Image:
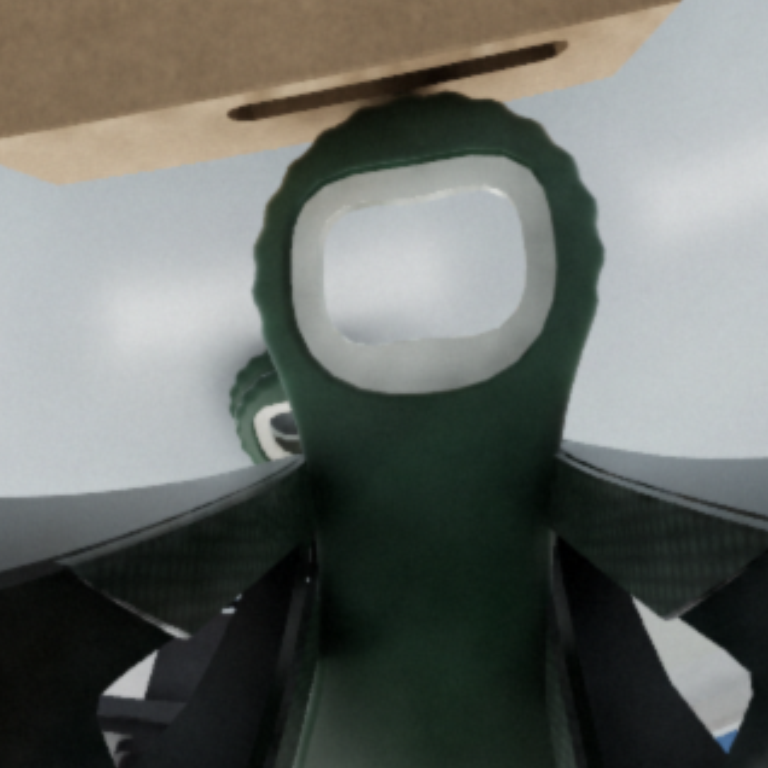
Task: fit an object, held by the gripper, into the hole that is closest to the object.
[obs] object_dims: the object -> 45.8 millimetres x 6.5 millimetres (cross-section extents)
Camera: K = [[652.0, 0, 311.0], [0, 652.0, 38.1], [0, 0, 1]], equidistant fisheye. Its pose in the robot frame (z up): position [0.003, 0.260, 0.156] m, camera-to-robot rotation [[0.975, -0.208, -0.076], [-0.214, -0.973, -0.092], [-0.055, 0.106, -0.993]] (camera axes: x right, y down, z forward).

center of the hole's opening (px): (400, 83)
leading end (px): (404, 96)
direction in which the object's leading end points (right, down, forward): [-0.03, -0.84, 0.55]
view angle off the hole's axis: 73°
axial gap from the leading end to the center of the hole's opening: 0.6 mm
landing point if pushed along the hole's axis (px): (403, 92)
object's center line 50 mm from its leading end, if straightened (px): (474, 452)
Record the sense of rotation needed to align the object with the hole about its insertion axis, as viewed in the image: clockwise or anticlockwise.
clockwise
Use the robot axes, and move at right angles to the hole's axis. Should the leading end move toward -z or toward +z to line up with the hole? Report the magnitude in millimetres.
+z, 4.1 mm
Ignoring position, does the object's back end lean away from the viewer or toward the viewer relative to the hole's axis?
toward
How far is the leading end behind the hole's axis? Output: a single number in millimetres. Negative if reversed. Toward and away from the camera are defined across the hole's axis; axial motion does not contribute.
4.6
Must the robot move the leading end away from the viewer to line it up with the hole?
no
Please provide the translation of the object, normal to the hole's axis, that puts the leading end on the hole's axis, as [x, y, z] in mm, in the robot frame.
[-0.3, 2.1, 4.1]
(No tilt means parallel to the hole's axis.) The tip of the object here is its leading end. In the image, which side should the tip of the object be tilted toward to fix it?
Left
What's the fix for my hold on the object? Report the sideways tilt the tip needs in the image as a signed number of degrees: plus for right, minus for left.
-5°
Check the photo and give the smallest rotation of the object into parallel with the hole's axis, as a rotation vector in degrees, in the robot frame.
[12, 3, 5]
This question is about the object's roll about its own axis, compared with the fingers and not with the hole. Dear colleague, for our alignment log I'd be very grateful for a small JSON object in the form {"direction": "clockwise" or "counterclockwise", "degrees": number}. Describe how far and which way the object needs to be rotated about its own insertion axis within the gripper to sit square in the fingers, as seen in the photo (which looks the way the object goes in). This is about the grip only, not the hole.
{"direction": "clockwise", "degrees": 14}
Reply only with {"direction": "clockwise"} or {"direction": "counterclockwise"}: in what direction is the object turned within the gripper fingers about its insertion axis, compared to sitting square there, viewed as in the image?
{"direction": "counterclockwise"}
